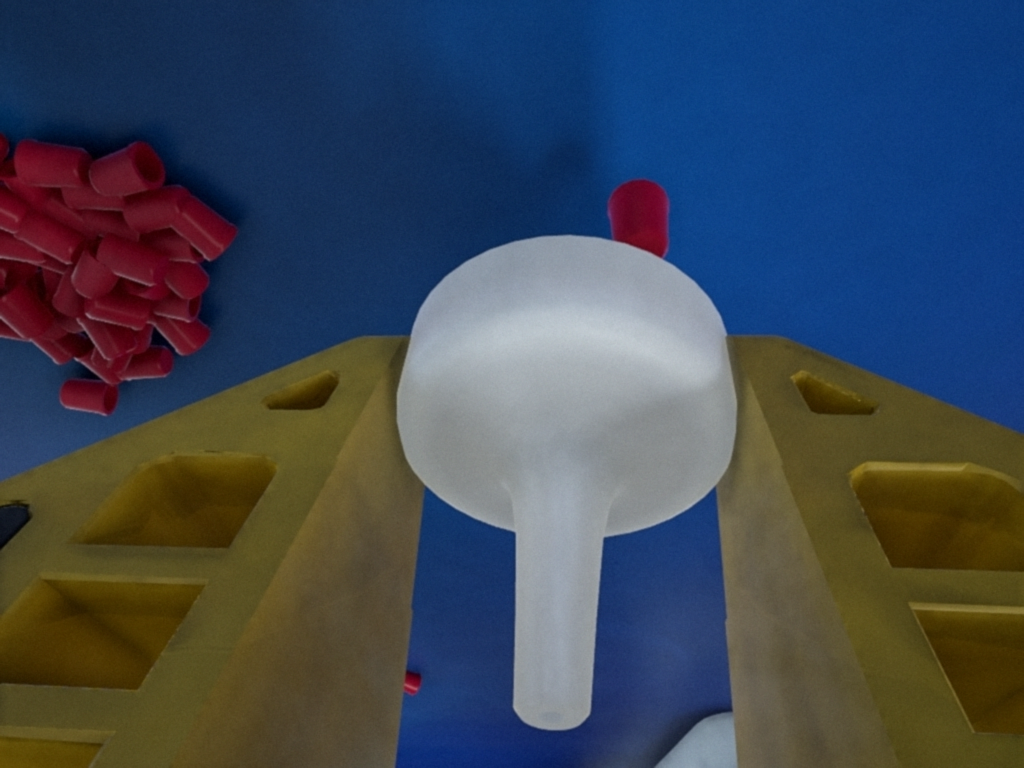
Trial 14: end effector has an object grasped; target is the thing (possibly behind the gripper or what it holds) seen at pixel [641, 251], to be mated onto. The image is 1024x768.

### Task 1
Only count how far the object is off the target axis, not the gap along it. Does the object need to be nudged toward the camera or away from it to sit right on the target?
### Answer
Away from it
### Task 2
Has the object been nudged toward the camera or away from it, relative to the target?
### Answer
Toward it
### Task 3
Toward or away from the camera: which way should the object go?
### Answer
Away from the camera
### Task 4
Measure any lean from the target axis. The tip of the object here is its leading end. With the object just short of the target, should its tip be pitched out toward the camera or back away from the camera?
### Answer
Out toward the camera
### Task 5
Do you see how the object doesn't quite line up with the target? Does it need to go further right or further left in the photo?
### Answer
It needs to go further right.
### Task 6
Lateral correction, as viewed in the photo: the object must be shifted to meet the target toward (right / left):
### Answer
Right
